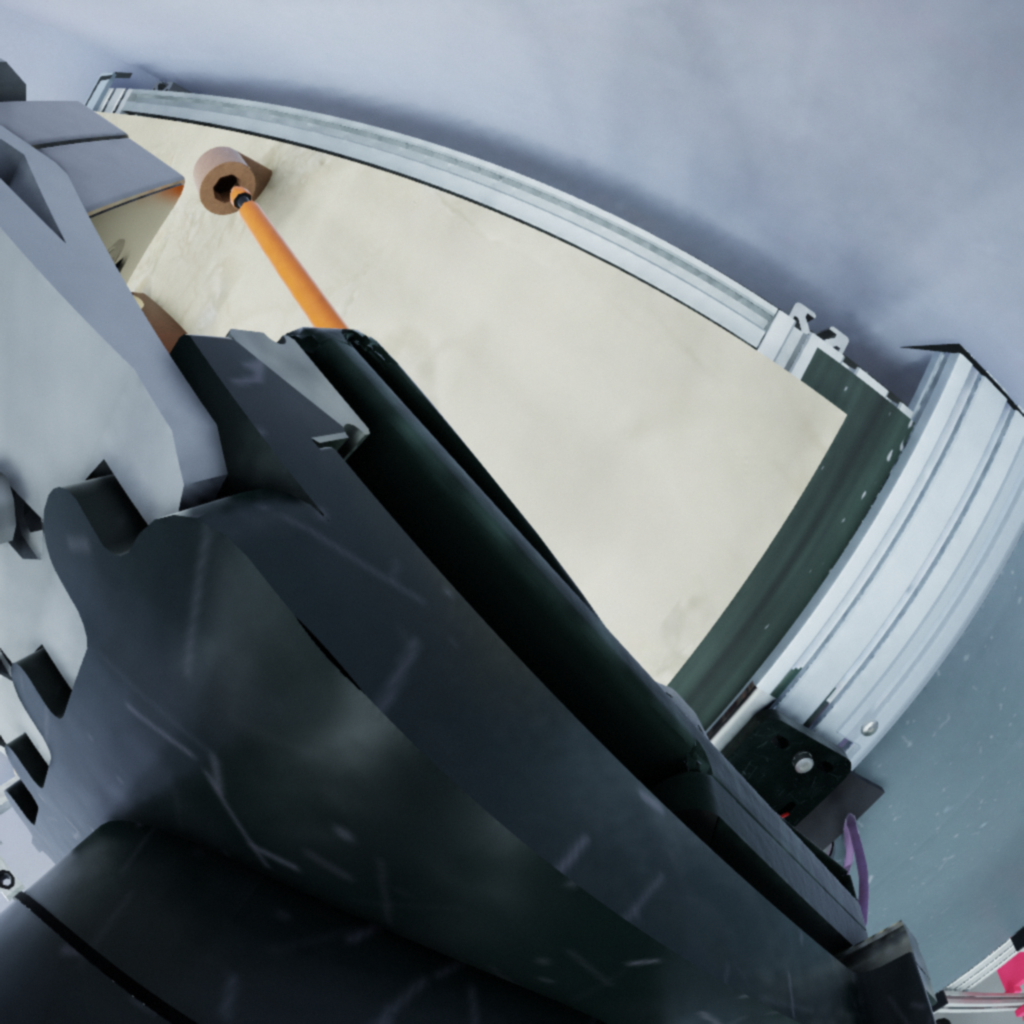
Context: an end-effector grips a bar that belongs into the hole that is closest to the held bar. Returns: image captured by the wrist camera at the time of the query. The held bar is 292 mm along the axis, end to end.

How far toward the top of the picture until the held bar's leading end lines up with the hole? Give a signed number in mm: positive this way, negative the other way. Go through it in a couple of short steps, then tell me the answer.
Leading end at [234, 189], hole at [227, 188]
Gap along the axis ≈ 13.4 mm
Pushed straight in, it lands at [230, 182]
Its miss has a component of 4.6 px toward the top of the picture
Scale that way ≈ 1.71 px/mm
Offset = 4.6 / 1.71 = 2.7 mm
So: -2.7

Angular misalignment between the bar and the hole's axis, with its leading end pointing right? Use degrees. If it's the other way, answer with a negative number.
-3

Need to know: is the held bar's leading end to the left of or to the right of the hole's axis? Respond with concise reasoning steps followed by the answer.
Leading end at [234, 189], hole at [227, 188]
Gap along the axis ≈ 13.4 mm
Pushed straight in, it lands at [230, 182]
Its miss has a component of 5.0 px right
Scale that way ≈ 2.0 px/mm
Offset = 5.0 / 2.0 = 2.5 mm
So: Right

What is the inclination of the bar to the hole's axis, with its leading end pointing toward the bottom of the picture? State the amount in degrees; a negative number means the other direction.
-9
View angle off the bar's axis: 30 degrees
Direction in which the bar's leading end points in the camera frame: [-0.60, -0.77, 0.22]
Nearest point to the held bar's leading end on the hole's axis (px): [231, 196]
